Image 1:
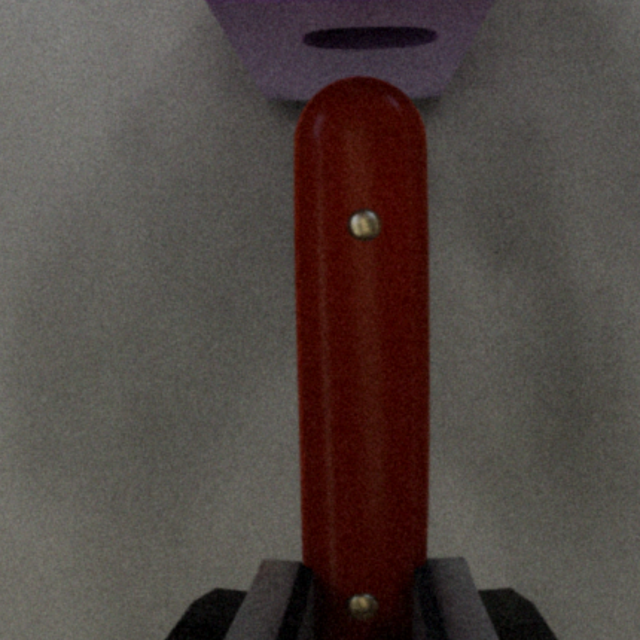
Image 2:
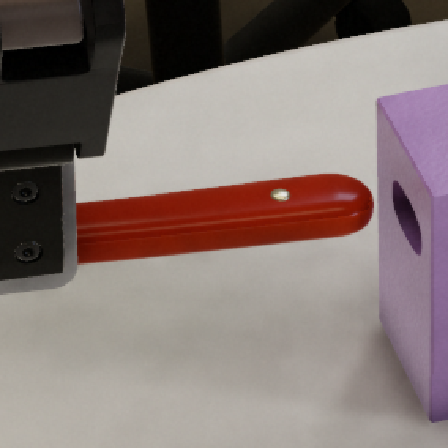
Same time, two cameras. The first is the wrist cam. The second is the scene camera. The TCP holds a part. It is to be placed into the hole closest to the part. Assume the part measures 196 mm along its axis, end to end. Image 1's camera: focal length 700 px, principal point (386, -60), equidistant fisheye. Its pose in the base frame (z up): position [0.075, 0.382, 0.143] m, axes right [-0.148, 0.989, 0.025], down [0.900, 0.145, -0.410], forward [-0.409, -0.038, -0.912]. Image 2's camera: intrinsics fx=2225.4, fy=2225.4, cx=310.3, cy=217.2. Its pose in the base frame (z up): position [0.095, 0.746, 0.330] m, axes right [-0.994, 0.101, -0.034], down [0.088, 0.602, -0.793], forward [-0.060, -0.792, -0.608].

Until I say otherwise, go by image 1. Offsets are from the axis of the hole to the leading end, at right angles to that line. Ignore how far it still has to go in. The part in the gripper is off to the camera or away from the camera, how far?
To the camera, 5 mm.

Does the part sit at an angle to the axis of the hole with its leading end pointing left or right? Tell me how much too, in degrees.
right, 1 degree

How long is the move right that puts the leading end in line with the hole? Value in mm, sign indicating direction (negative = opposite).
2

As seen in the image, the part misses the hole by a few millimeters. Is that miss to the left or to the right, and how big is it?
To the left, 2 mm

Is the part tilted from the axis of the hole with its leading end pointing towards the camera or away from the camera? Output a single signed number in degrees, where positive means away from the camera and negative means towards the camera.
4

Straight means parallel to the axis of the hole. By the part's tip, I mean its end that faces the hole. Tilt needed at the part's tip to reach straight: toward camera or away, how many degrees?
Toward, 4°
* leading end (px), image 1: (359, 78)
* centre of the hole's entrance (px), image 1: (369, 38)
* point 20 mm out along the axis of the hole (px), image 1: (374, 177)
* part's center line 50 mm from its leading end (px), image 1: (368, 457)
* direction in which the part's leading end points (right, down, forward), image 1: [-0.03, -0.88, 0.47]
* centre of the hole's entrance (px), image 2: (406, 217)
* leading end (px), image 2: (372, 199)
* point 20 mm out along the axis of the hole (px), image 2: (315, 236)
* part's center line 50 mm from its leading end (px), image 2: (137, 233)
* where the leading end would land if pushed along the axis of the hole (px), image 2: (404, 192)
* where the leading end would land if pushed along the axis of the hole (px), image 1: (358, 28)

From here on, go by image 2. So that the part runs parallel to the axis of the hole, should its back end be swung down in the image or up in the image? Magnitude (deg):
down, 3 degrees

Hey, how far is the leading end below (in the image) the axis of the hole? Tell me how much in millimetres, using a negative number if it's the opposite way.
-5

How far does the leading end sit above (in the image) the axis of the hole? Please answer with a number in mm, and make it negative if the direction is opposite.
5
